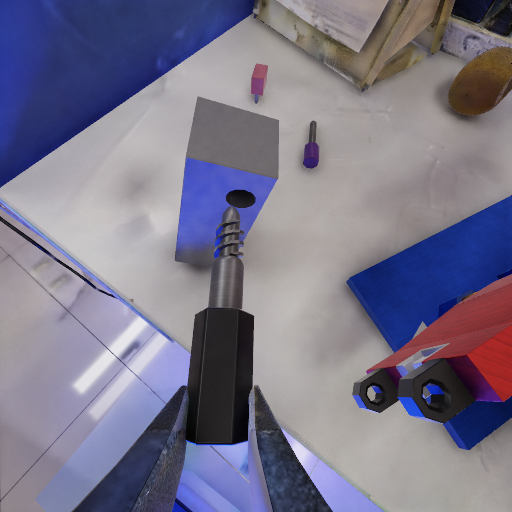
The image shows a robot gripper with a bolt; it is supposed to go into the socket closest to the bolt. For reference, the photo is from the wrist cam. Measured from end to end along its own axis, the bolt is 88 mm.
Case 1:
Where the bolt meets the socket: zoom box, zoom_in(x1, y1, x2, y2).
zoom_in(100, 120, 320, 340)
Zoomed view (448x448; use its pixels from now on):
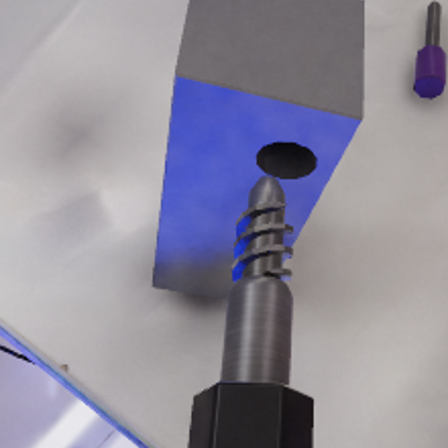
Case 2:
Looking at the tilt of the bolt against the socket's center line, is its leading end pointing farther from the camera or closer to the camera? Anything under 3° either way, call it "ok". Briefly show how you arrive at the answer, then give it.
If it were straight, the bolt would be seen about 55° from end-on
It's seen about 56° from end-on
Its back end leans 56 - 55 = 1° farther from the camera, so its leading end points closer to the camera
Final answer: ok
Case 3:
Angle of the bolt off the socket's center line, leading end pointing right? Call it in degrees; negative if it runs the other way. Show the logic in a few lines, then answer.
Leading end at (268, 180)
50 mm back along its center line: (253, 409)
If it were straight, that would be at (246, 407)
The difference has a component of 6.8 px right
At about 5.5 px/mm, that's 6.8 / 5.5 = 1.2 mm
Its back end leans asin(1.2 / 50) = 1° that way, so its leading end points left
Final answer: -1
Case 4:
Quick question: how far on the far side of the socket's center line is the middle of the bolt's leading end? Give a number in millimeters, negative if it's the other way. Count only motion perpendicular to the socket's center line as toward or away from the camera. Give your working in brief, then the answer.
Leading end at (268, 180), socket at (286, 161)
Gap along the axis ≈ 14.5 mm
Pushed straight in, it lands at (273, 127)
Its miss has a component of 32.0 px closer to the camera
Scale that way ≈ 2.65 px/mm
Offset = 32.0 / 2.65 = 12.1 mm
Final answer: -12.1
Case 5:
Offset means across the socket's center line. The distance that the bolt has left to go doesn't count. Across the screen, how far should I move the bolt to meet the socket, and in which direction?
3.9 mm to the right
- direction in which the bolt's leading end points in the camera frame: [0.02, -0.91, 0.42]
